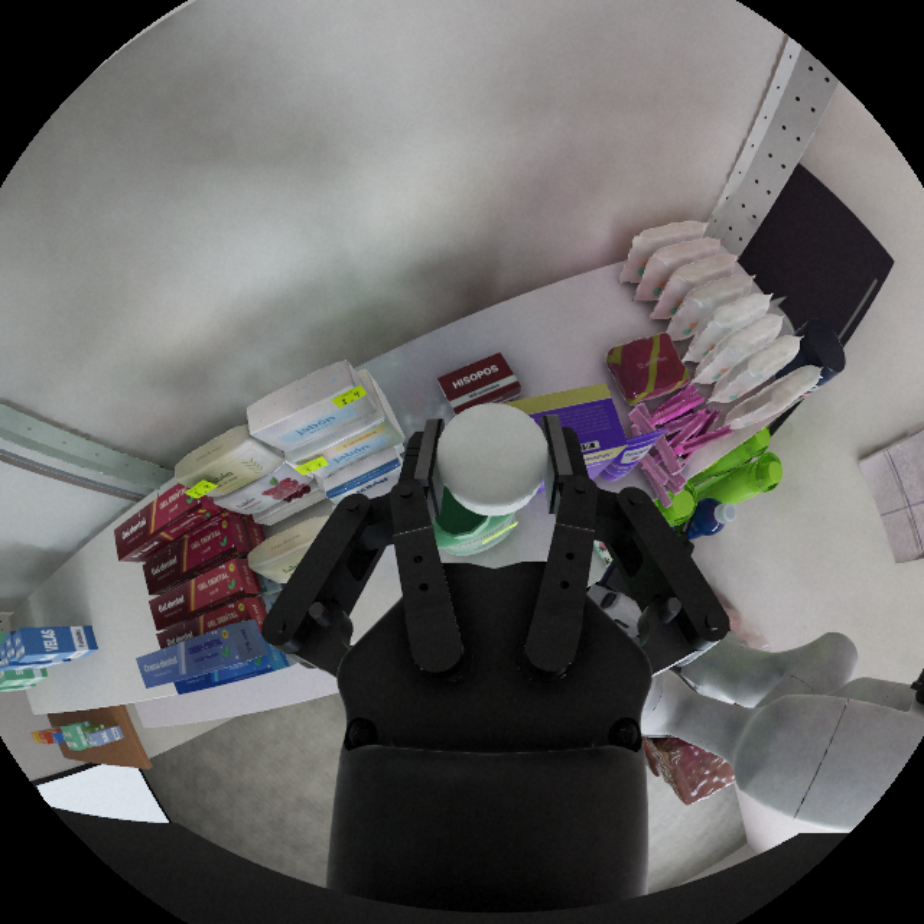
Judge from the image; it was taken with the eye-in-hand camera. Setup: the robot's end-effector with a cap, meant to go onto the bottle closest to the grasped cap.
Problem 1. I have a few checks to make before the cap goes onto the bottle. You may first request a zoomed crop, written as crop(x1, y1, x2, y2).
crop(330, 320, 600, 590)
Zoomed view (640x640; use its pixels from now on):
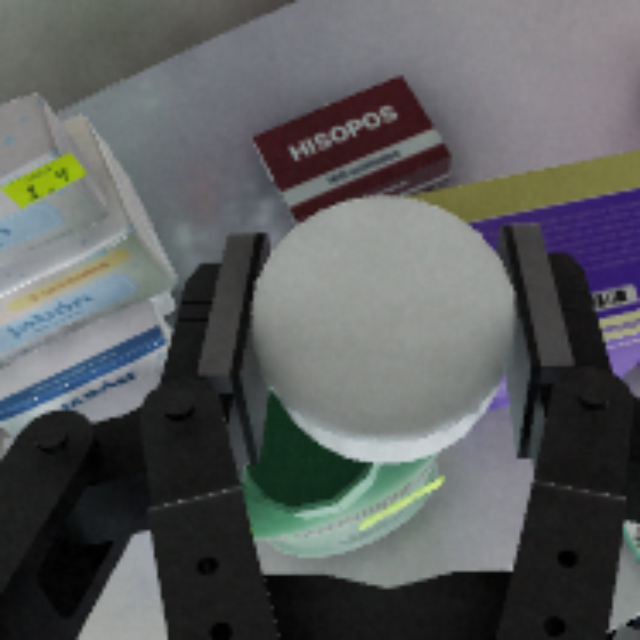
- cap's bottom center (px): (386, 356)
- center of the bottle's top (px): (297, 429)
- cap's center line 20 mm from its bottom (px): (385, 334)
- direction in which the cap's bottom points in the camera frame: [0.09, 0.21, 0.97]
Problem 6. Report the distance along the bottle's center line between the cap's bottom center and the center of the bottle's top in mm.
Can't tell exactly when looking along the axis: probably 10 to 30 mm. A side view would settle it.
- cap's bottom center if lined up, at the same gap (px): (281, 410)
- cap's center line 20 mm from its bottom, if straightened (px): (384, 330)
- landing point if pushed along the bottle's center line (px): (387, 383)
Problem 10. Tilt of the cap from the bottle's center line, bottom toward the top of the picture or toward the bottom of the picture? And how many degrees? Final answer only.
2° up
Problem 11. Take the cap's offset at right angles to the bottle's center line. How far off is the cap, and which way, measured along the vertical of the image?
10.0 mm toward the top
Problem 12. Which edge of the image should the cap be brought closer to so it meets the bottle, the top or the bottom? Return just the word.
bottom
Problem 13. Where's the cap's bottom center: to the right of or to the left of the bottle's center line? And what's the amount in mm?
20.0 mm right
